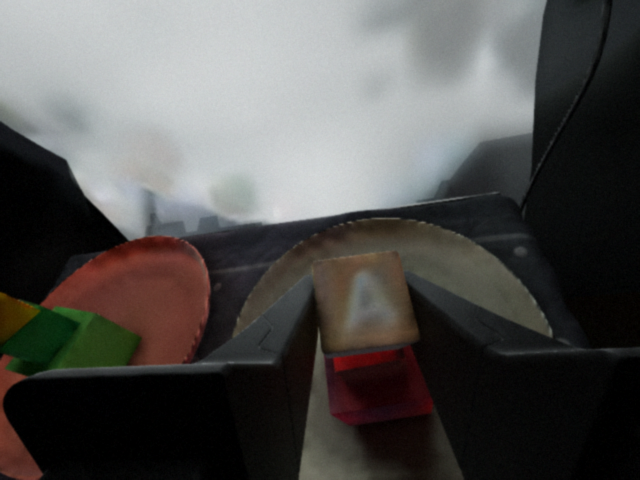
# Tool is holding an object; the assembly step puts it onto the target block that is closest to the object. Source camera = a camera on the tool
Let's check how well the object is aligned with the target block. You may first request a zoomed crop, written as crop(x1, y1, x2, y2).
crop(260, 200, 440, 380)
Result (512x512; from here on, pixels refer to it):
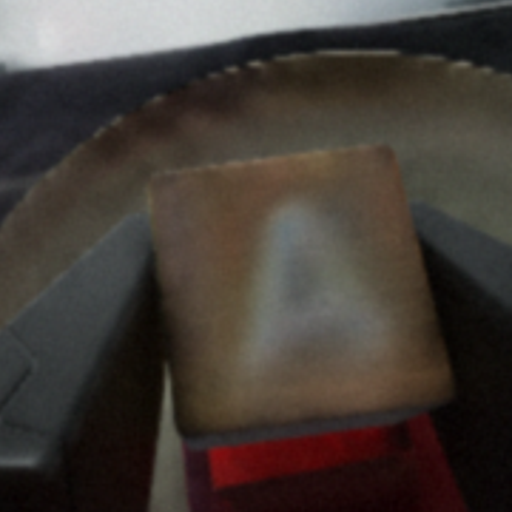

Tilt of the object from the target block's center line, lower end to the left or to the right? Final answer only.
left

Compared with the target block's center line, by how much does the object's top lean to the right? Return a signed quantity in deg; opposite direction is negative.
7

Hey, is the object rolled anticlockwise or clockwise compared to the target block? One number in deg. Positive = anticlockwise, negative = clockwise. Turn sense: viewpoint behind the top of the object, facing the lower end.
-1

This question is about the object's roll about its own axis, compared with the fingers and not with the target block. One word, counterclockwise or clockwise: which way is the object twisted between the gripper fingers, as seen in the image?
counterclockwise

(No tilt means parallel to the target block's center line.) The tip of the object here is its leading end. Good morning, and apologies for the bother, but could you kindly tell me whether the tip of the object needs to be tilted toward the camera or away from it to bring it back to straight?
Toward

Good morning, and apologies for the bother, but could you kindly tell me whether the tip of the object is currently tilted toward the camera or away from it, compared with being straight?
Away

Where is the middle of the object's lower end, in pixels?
(276, 327)

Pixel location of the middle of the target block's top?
(292, 370)

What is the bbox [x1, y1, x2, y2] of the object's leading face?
[161, 215, 404, 452]

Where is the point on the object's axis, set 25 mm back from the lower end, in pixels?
(289, 287)

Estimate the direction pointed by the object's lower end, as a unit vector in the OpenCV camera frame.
[0.06, 0.42, 0.91]

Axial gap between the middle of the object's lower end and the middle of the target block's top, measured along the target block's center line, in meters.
0.017 m

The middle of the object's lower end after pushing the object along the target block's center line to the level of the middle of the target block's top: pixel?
(293, 370)
